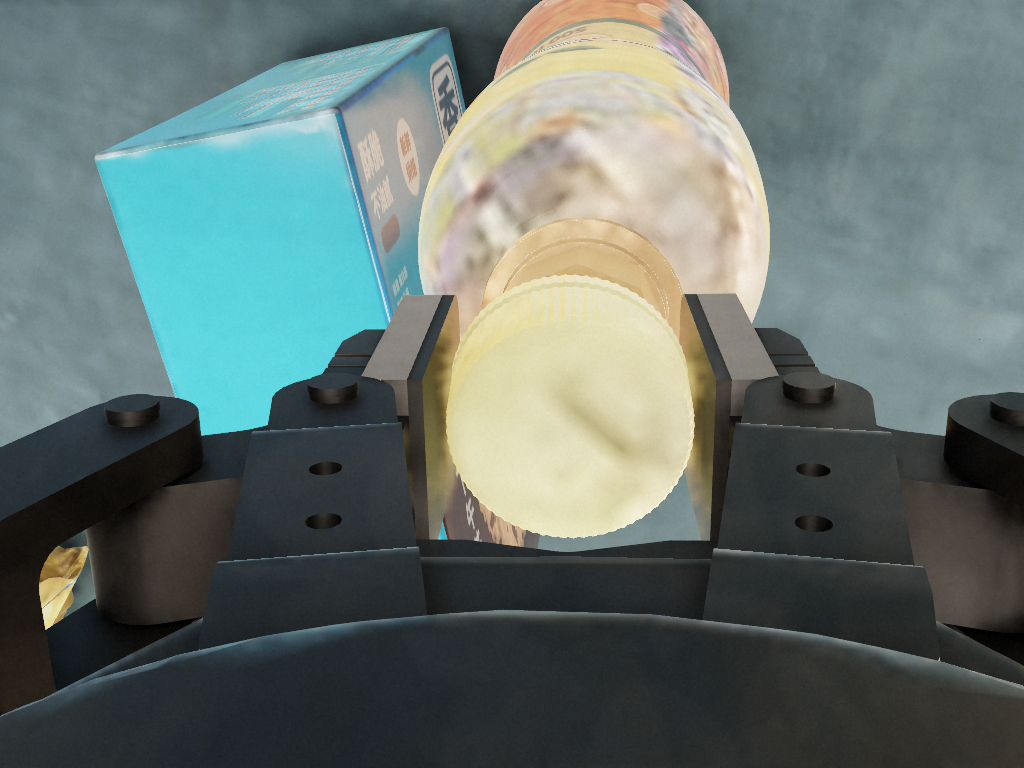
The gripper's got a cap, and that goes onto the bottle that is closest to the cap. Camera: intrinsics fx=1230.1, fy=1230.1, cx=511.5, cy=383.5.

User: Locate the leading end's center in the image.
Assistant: (569, 386)
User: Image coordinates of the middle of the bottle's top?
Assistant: (578, 346)
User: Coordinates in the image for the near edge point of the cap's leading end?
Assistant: (590, 275)
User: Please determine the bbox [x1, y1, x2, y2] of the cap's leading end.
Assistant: [451, 273, 688, 490]
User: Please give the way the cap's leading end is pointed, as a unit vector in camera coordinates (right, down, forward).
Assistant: [0.05, -0.40, 0.91]
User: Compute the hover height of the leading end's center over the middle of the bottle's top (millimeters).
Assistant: 22
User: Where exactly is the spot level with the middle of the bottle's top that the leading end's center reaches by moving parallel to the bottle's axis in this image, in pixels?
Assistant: (580, 328)
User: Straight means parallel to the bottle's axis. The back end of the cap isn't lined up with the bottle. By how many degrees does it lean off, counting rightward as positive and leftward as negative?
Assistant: +4°
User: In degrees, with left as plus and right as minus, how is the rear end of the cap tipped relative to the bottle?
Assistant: -4°
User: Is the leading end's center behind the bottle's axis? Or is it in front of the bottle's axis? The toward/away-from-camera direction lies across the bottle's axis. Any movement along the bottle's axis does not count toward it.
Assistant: in front
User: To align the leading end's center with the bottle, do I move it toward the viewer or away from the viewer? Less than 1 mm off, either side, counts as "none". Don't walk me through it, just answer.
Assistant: away
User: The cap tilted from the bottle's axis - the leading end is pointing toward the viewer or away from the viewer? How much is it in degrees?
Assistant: 1° toward
